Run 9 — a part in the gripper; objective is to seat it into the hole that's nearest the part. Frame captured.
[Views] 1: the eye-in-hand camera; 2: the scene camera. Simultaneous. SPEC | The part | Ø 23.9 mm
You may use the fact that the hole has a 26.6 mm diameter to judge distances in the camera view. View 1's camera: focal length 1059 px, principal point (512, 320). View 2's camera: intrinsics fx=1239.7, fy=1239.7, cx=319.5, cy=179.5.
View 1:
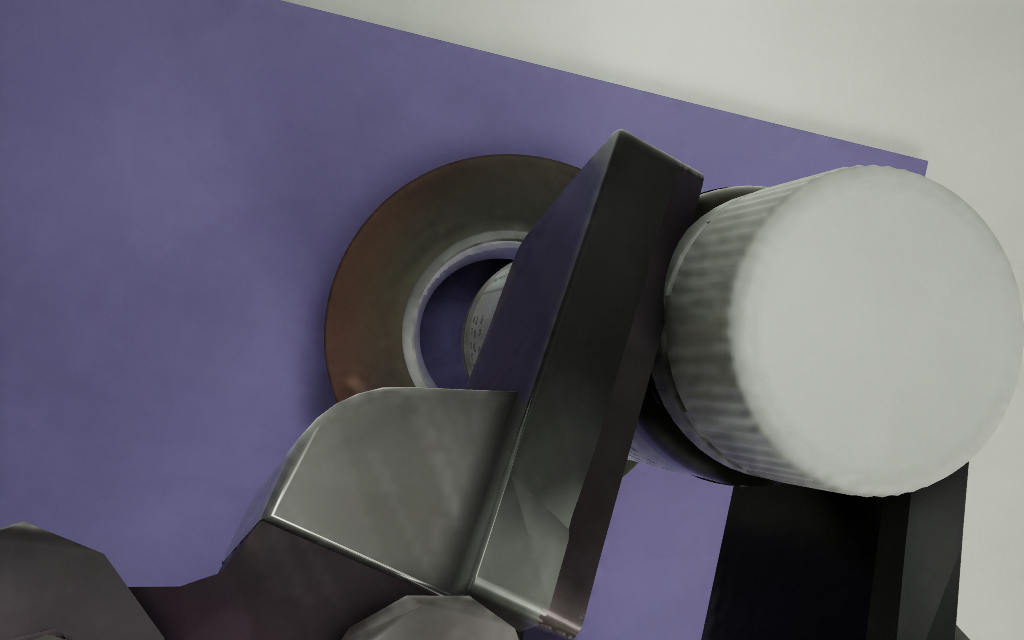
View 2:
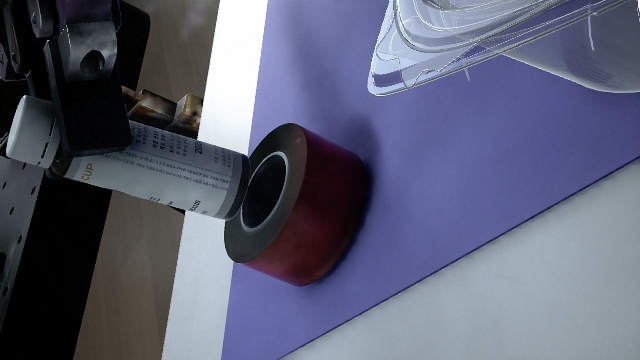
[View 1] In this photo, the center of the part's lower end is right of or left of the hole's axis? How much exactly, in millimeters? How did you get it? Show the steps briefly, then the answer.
Leading end at (545, 344), hole at (508, 334)
Gap along the axis ≈ 7.2 mm
Pushed straight in, it lands at (540, 344)
Its miss has a component of 32.0 px right
Scale that way ≈ 7.1 px/mm
Offset = 32.0 / 7.1 = 4.5 mm
Answer: 4.5 mm right
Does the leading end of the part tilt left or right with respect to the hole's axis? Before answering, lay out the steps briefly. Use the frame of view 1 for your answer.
Leading end at (545, 344)
50 mm back along its center line: (700, 338)
If it were straight, that would be at (603, 335)
The difference has a component of 99.0 px right
At about 11.32 px/mm, that's 99.0 / 11.32 = 8.7 mm
Its back end leans asin(8.7 / 50) = 10° that way, so its leading end points left
Answer: Left
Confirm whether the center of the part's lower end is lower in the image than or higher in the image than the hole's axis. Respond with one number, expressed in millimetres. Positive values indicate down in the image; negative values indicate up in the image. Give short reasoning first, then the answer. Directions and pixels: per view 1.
Leading end at (545, 344), hole at (508, 334)
Gap along the axis ≈ 7.2 mm
Pushed straight in, it lands at (540, 344)
Its miss has a component of 10.1 px down in the image
Scale that way ≈ 7.12 px/mm
Offset = 10.1 / 7.12 = 1.4 mm
Answer: 1.4
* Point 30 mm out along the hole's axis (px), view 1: (526, 328)
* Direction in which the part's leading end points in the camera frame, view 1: [-0.24, 0.03, 0.97]
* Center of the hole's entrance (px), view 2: (263, 191)
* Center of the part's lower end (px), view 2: (238, 188)
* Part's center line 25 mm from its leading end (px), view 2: (170, 169)
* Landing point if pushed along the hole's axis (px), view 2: (256, 195)
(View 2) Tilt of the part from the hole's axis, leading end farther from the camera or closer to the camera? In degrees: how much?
7 degrees closer
